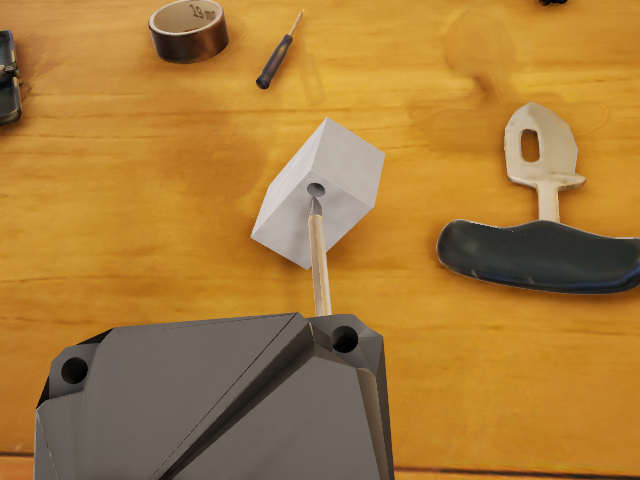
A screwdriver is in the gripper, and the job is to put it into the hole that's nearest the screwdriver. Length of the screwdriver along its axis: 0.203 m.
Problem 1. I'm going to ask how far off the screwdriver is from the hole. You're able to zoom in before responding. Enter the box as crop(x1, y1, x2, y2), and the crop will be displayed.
crop(260, 160, 360, 260)
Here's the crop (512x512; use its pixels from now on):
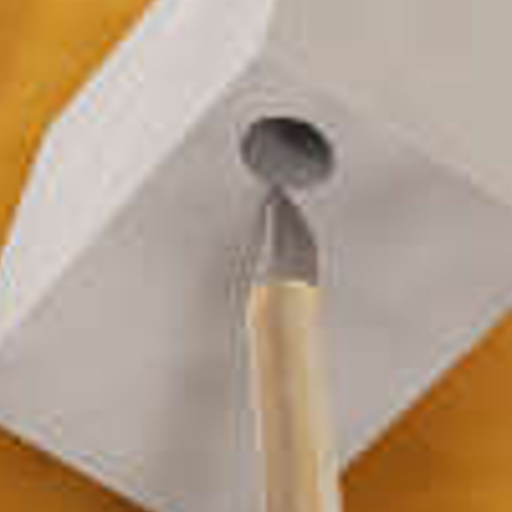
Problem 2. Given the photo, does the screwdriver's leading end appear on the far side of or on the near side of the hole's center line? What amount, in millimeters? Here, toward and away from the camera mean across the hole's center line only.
0 mm
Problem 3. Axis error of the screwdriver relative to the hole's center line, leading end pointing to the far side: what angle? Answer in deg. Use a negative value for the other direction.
-4.3
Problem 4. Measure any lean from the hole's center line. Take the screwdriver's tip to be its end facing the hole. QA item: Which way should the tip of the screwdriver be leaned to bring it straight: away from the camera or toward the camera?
The tip should be leaned 4.3° away from the camera.
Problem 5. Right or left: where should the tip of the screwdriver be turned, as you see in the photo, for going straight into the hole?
right
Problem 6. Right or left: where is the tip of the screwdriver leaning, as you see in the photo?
left
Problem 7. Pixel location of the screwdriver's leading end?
(274, 187)
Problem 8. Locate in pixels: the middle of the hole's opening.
(287, 154)
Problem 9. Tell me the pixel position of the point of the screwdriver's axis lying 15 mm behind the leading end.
(289, 364)
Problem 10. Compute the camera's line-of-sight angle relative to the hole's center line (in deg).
43.5
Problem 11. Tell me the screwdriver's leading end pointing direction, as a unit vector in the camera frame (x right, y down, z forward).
[-0.07, -0.80, 0.59]
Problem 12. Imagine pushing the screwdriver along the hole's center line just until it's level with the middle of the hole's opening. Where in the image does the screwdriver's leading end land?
(284, 155)
